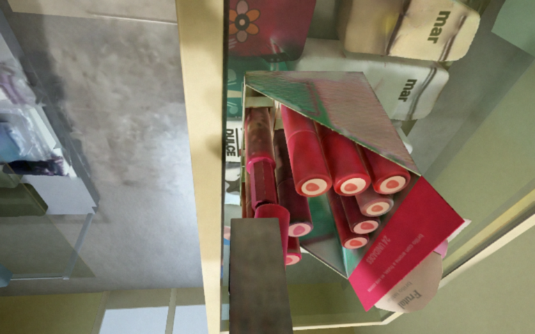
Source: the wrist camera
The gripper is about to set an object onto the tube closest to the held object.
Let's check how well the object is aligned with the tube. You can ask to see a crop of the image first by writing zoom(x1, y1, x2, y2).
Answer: zoom(230, 140, 330, 240)
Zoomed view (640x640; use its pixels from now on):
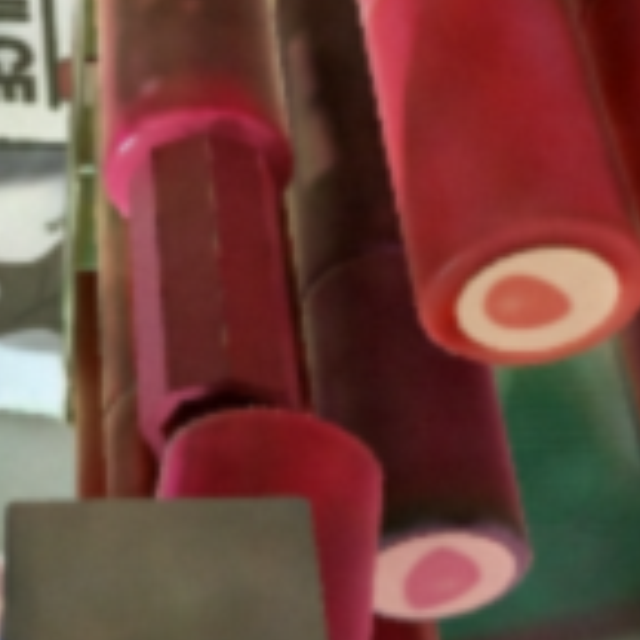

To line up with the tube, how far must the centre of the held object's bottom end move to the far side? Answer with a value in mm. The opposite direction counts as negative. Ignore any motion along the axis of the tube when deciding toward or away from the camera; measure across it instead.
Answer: 0

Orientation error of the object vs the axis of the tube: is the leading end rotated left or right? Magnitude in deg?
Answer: Right, 12°

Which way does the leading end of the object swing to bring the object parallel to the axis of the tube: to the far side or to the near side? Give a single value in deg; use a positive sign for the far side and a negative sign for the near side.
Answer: -1
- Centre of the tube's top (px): [222, 428]
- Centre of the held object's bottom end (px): [273, 469]
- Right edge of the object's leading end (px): [383, 476]
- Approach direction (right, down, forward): [-0.08, -0.73, 0.68]
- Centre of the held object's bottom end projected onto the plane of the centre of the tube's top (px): [267, 420]
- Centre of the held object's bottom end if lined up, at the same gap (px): [226, 477]
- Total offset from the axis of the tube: 4 mm
